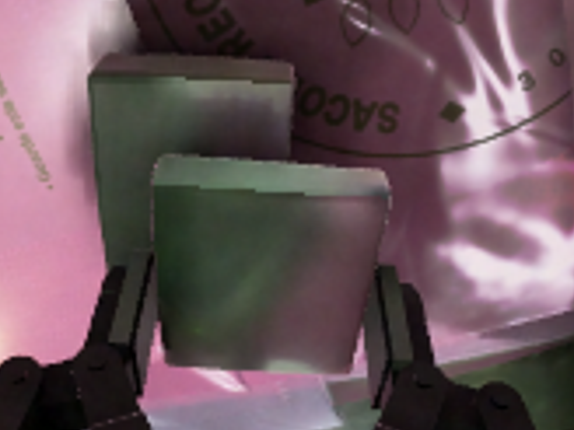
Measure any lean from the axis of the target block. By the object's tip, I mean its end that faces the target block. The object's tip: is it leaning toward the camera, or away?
toward
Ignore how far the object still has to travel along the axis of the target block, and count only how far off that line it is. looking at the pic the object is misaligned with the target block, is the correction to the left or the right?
to the left
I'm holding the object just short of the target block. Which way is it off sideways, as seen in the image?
Right.
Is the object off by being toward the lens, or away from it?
Away from the lens, 10.9 mm.
